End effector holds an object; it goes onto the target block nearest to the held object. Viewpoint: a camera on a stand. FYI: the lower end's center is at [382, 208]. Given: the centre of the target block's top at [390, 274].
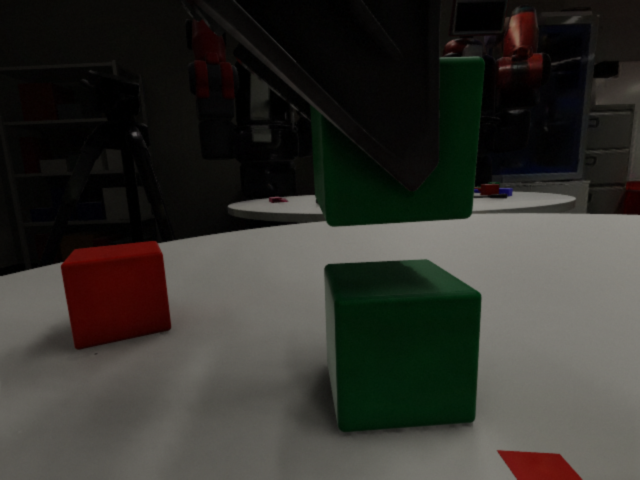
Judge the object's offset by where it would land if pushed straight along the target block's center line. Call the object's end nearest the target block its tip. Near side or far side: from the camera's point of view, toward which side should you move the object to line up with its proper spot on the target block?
Near side

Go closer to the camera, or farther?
Closer.

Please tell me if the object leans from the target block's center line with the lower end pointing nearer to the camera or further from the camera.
Further

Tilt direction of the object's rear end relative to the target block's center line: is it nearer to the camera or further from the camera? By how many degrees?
8 degrees nearer

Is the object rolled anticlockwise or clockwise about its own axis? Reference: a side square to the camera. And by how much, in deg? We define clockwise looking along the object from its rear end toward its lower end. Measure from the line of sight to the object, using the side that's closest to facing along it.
15 degrees anticlockwise

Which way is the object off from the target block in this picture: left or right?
left

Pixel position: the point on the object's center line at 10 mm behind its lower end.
[382, 182]

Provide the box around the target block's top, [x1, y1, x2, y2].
[324, 257, 482, 298]

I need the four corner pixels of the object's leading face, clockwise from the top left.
[315, 199], [420, 193], [473, 219], [327, 228]

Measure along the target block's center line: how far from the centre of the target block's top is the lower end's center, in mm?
26.0 mm

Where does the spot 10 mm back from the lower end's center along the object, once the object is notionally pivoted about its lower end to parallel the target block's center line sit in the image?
[382, 182]

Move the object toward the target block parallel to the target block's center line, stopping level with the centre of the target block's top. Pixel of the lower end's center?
[382, 271]

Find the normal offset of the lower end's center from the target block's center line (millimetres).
5.2
